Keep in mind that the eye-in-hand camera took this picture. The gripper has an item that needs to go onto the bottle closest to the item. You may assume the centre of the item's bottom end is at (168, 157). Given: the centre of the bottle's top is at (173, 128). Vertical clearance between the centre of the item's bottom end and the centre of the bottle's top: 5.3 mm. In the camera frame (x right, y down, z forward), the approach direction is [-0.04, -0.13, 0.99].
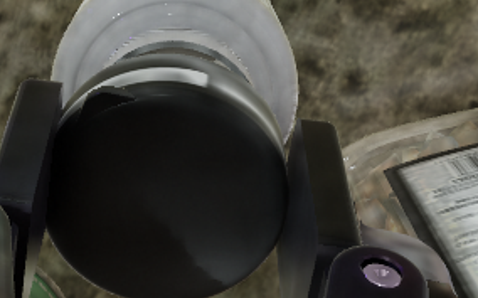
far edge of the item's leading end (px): (164, 255)
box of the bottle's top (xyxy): [83, 40, 262, 213]
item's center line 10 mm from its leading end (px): (164, 190)
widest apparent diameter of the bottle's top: 179 px
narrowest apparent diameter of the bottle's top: 171 px
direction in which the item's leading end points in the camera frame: [0.00, -0.33, 0.94]
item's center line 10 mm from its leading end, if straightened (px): (167, 178)
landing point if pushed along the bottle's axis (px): (168, 147)
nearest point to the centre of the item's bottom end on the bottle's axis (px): (172, 137)
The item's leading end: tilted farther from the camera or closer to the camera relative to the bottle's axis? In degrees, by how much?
closer, 12°
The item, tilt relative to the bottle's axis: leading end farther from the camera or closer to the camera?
closer
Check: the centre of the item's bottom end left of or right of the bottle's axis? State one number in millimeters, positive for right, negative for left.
-1
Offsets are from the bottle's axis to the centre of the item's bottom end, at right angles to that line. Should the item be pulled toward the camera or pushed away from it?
pulled
